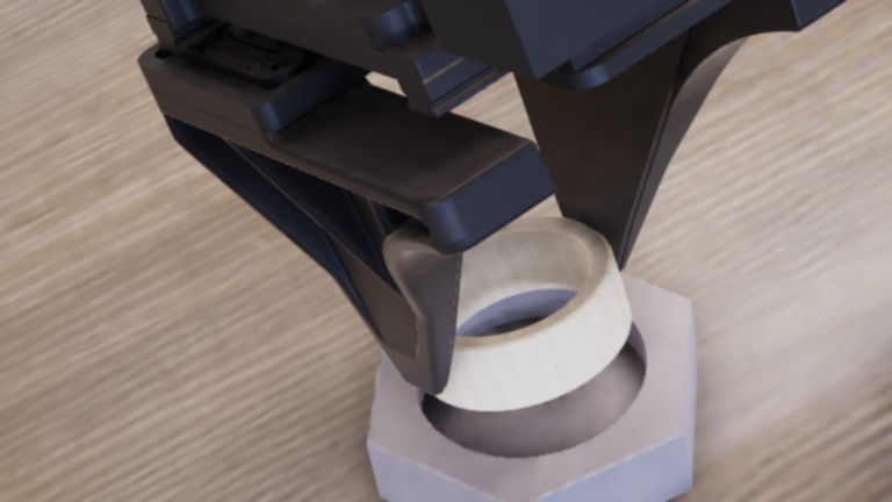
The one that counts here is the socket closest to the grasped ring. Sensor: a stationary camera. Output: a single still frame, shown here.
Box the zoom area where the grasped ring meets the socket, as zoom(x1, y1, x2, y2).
zoom(300, 132, 670, 502)
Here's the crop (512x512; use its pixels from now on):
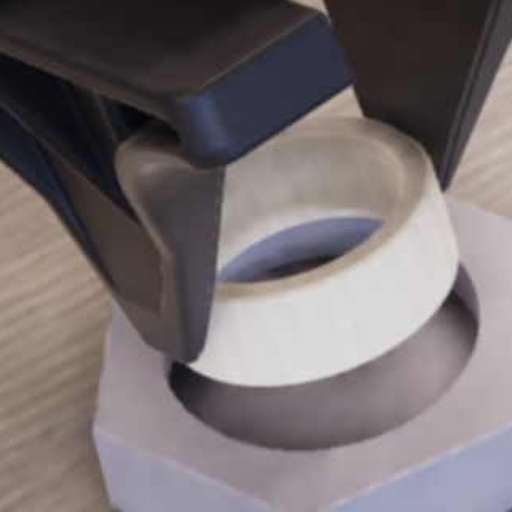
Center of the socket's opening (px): (318, 327)
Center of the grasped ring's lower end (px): (311, 289)
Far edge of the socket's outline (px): (297, 215)
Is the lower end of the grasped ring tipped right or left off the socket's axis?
Right
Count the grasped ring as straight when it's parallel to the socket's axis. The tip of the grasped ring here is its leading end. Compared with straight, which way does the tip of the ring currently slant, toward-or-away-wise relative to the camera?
Toward the camera
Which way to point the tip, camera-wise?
Away from the camera.
